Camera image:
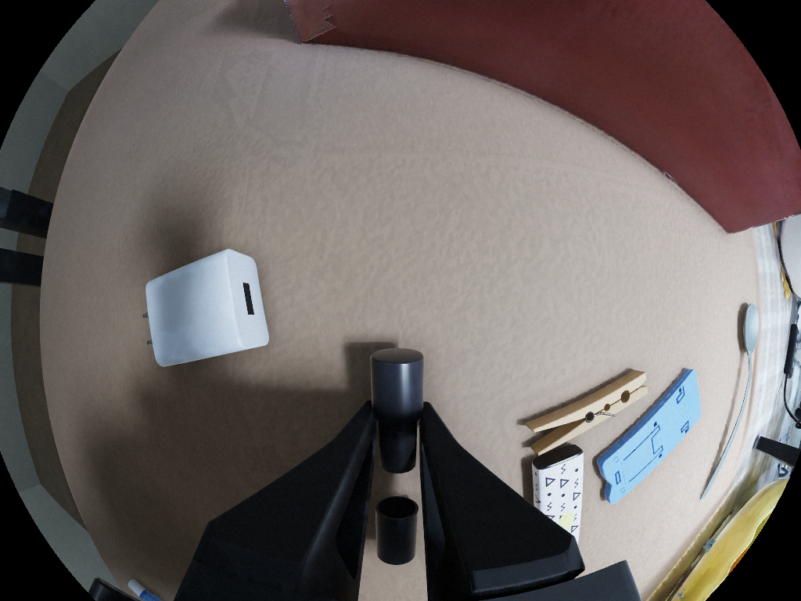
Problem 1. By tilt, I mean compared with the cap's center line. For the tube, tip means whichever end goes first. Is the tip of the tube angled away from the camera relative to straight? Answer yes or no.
yes

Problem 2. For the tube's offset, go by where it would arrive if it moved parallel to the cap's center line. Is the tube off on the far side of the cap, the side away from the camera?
No

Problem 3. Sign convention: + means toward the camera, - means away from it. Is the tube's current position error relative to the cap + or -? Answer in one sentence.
The error is +.

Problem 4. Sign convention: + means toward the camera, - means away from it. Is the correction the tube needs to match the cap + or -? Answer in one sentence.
The correction is -.
